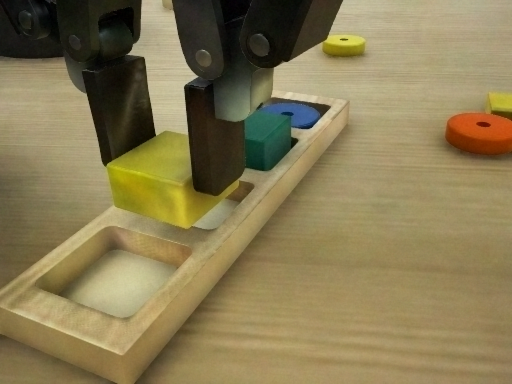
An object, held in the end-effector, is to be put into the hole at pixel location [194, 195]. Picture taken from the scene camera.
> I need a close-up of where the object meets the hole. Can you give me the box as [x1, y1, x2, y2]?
[50, 104, 330, 384]
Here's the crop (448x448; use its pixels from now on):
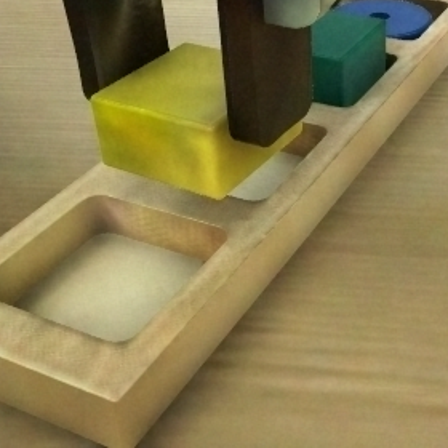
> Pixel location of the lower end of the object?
[205, 148]
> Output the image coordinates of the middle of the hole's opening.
[231, 146]
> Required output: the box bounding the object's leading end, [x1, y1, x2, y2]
[101, 104, 304, 203]
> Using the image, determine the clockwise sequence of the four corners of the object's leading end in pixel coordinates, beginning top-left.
[101, 166], [193, 104], [304, 132], [220, 203]
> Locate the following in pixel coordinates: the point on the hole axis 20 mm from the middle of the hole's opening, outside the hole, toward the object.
[225, 77]
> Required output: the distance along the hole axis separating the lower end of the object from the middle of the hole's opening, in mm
16 mm
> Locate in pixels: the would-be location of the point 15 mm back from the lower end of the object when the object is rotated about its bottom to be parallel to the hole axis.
[198, 87]
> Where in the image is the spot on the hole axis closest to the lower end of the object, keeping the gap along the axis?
[226, 91]
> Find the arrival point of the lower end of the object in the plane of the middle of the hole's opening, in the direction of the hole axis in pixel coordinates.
[212, 208]
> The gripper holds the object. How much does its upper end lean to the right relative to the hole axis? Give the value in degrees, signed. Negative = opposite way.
-1
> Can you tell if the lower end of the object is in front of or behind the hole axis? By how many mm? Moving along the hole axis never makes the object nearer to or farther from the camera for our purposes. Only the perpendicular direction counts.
In front, 27 mm
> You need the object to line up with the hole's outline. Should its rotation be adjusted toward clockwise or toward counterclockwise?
It should be adjusted toward counterclockwise.
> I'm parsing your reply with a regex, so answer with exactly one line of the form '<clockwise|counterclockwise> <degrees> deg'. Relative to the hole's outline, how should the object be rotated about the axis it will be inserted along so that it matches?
counterclockwise 4 deg
